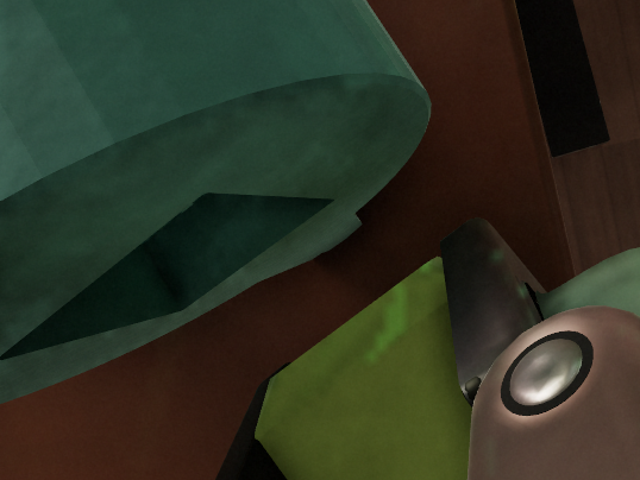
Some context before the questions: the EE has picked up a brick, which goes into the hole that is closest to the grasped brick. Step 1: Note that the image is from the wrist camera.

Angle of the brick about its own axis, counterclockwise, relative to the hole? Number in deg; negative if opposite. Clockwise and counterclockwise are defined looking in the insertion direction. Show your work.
Across its leading end, its midline runs from [287, 366] to [438, 254]
Matched to the hole, that would run from [291, 363] to [437, 255]
So it's rolled about 7° clockwise
Final answer: -7
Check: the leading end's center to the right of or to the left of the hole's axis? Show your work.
Leading end at [361, 312], hole at [190, 268]
Gap along the axis ≈ 17.7 mm
Pushed straight in, it lands at [297, 208]
Its miss has a component of 122.0 px right
Scale that way ≈ 7.15 px/mm
Offset = 122.0 / 7.15 = 17.1 mm
Final answer: right
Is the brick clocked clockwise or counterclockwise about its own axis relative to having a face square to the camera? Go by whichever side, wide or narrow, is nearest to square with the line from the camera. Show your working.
Across its leading end, its midline runs from [287, 366] to [438, 254]
Square to the camera, that would run from [281, 371] to [438, 255]
So it's rolled about 14° counterclockwise
Final answer: counterclockwise
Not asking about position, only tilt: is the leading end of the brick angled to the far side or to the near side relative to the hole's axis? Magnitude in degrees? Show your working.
If it were straight, the brick would be seen about 89° from end-on
It's seen about 90° from end-on
Its tail end leans 90 - 89 = 1° to the far side, so its leading end points to the near side
Final answer: 1° to the near side
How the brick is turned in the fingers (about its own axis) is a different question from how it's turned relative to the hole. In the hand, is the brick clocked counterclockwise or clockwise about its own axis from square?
clockwise
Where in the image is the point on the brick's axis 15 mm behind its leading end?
[424, 398]
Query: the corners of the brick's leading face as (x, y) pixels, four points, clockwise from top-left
[249, 394], [431, 259], [444, 251], [314, 347]
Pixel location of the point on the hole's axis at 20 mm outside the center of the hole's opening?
[263, 392]
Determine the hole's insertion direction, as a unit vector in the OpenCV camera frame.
[-0.53, -0.84, 0.10]
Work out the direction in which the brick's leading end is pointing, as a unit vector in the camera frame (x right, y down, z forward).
[-0.59, -0.80, 0.07]
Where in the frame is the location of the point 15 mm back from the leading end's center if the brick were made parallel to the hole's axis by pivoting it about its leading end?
[417, 403]
